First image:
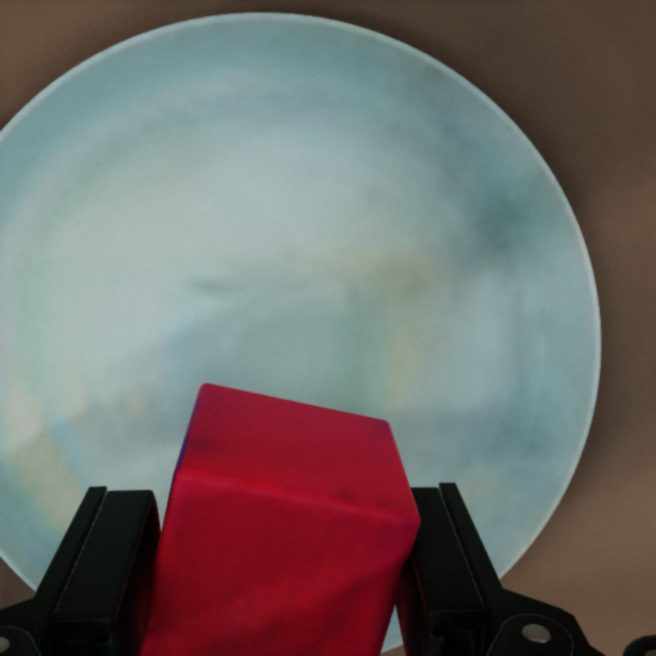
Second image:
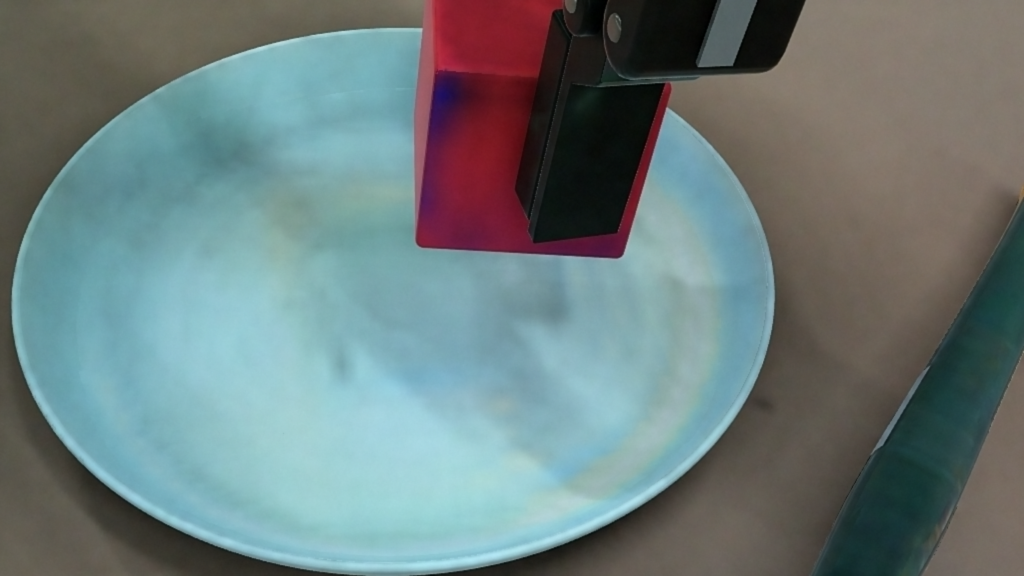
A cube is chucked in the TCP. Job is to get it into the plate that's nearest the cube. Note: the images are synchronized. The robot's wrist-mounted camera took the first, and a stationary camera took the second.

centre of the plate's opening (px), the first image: (271, 370)
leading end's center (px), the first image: (276, 484)
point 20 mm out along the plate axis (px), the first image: (271, 389)
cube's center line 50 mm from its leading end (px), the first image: (273, 600)
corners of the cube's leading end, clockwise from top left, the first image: (201, 379), (390, 419), (344, 581), (165, 548)
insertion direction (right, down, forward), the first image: [-0.07, -0.18, 0.98]
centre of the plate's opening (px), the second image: (402, 240)
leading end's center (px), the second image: (513, 185)
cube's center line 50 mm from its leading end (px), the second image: (546, 12)
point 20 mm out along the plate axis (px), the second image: (401, 179)
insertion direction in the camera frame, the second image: [-0.05, 0.69, 0.72]
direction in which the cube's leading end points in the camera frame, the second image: [-0.14, 0.69, 0.71]
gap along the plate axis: 1.10 cm
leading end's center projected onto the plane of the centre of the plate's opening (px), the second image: (511, 218)
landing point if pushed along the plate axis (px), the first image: (276, 469)
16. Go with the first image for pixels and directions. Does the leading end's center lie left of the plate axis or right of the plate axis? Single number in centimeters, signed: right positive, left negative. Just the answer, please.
0.10
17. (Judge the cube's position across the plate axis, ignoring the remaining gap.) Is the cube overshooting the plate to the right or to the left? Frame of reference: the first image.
right
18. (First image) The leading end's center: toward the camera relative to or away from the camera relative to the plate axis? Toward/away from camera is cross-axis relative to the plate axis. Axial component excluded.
away
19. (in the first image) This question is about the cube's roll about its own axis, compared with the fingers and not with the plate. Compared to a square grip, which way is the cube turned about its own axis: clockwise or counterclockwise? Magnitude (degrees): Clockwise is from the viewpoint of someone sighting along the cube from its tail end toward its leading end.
clockwise, 13 degrees
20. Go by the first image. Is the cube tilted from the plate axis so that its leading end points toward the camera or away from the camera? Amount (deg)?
toward, 5 degrees
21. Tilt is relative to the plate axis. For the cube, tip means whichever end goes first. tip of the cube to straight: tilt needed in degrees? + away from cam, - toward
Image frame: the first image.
+5°
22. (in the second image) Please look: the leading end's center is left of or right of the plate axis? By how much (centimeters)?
right, 2.69 cm
